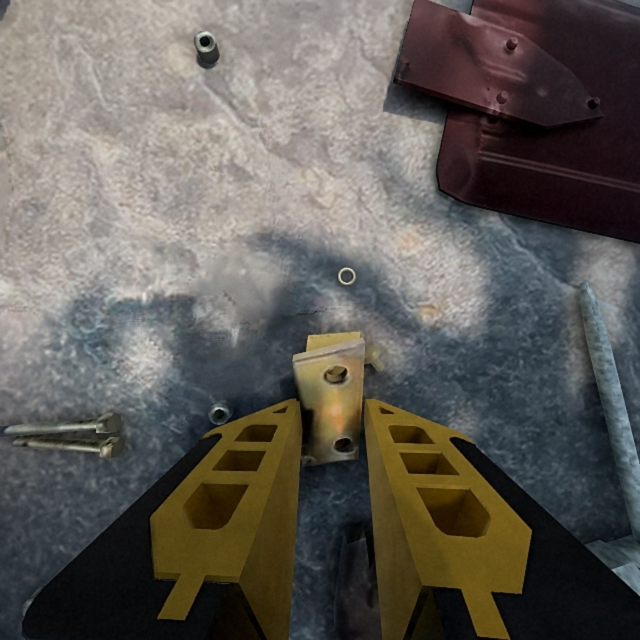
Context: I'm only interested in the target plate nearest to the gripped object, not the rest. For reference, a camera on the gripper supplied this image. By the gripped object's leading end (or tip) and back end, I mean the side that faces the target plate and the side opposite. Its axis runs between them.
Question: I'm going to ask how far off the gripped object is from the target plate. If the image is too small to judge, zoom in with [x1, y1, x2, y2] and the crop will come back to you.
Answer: [220, 250, 520, 550]
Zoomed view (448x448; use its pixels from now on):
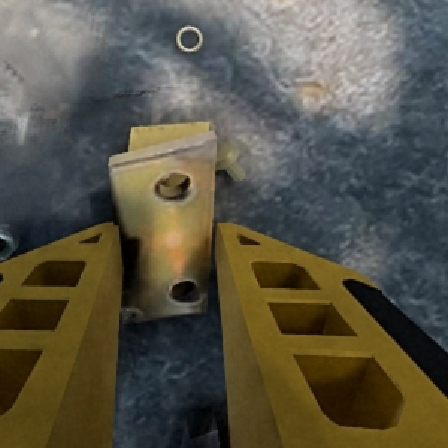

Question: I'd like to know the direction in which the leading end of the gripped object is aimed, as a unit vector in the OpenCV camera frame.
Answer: [-0.02, -0.42, 0.91]

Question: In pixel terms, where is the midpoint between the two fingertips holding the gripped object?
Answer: (168, 232)

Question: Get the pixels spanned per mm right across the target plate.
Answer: 2.9

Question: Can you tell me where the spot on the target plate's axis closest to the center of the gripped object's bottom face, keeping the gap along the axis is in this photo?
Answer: (162, 237)

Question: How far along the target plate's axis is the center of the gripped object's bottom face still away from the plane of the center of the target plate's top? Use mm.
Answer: 15 mm

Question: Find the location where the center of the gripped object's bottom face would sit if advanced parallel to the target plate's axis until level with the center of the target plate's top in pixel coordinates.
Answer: (158, 217)

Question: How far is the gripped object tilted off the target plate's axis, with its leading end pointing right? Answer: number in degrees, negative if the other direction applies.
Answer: 5

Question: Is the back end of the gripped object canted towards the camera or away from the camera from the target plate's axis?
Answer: Away

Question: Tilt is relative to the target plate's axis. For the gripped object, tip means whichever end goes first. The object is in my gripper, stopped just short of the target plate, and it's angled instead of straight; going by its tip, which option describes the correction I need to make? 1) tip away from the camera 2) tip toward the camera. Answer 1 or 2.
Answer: 1

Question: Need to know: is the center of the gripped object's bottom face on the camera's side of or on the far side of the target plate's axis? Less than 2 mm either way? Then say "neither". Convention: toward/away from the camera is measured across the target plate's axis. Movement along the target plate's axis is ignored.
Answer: neither

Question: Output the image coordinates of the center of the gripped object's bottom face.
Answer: (161, 236)

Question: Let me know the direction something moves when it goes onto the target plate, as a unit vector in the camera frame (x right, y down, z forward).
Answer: [-0.04, -0.01, 1.00]

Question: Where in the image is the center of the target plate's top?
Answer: (158, 218)
